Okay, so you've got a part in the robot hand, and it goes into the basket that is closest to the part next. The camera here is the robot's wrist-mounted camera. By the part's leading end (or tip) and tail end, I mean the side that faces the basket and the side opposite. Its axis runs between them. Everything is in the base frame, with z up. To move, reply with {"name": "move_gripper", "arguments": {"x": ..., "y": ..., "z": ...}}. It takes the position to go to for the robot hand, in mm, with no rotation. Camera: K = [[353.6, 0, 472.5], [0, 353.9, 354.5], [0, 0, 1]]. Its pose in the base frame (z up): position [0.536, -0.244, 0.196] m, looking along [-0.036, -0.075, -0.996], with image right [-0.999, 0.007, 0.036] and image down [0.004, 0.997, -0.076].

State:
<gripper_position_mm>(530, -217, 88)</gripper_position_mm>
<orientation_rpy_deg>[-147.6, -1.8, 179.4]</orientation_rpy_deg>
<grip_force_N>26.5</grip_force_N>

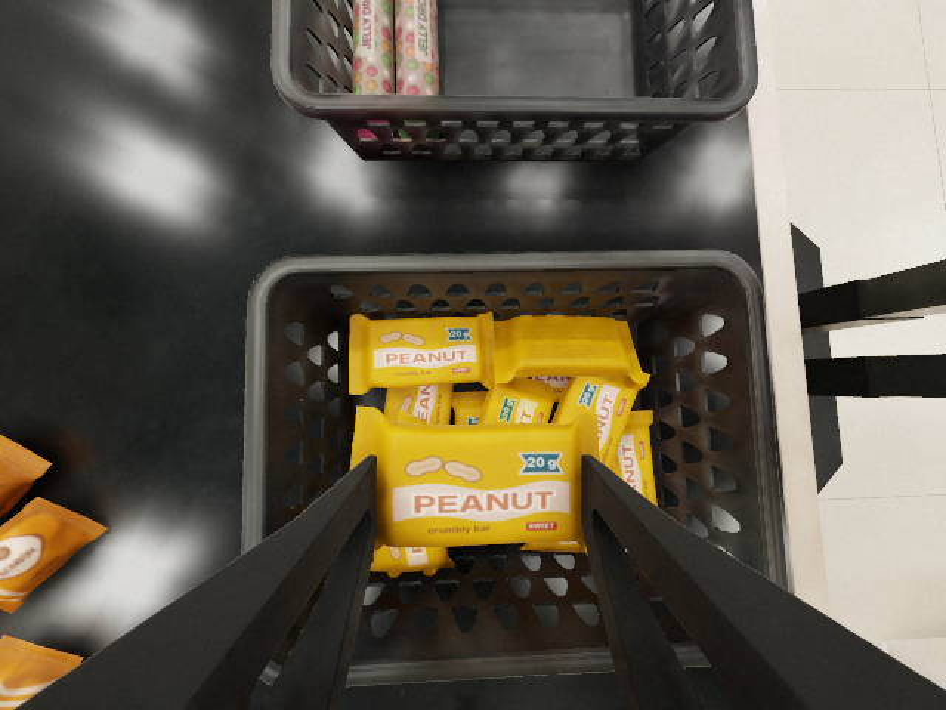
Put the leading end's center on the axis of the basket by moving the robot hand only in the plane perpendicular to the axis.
{"name": "move_gripper", "arguments": {"x": 515, "y": -219, "z": 88}}
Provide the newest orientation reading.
[-147.6, -1.8, 179.4]
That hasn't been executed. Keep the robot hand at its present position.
{"name": "move_gripper", "arguments": {"x": 530, "y": -217, "z": 88}}
